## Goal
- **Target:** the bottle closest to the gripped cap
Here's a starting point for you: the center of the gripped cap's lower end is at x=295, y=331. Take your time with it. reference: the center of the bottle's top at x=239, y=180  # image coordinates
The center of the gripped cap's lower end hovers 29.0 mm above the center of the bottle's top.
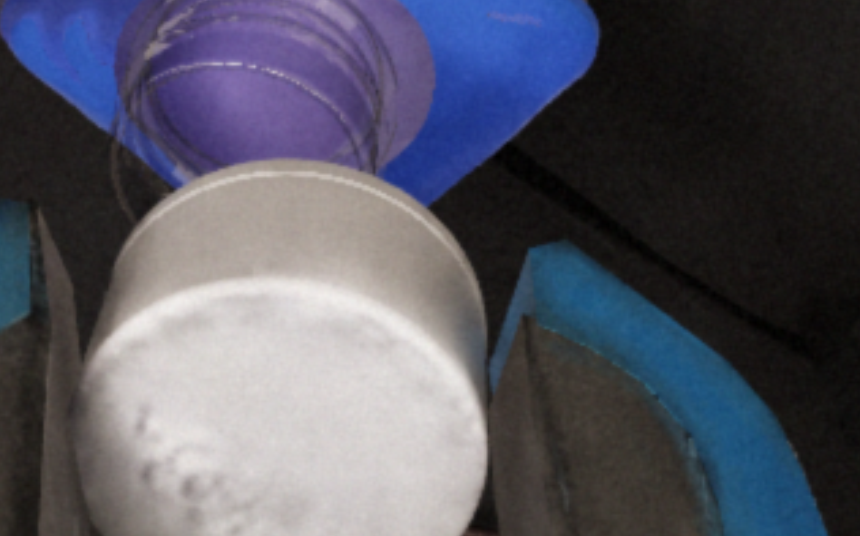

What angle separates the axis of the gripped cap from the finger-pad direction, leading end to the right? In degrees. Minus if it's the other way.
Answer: 5

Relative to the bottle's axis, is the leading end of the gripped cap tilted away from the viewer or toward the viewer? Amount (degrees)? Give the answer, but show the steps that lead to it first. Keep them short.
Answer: If it were straight, the gripped cap would be seen about 38° from end-on
It's seen about 32° from end-on
Its tail end leans 38 - 32 = 6° toward the viewer, so its leading end points away from the viewer
Answer: 6° away

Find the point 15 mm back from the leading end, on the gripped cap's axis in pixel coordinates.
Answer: x=282, y=413

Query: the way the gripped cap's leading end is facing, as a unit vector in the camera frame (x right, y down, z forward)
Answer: [0.02, -0.49, 0.87]

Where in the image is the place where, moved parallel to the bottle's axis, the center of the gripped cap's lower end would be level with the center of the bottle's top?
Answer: x=313, y=191

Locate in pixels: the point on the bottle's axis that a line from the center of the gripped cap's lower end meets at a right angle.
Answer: x=207, y=319
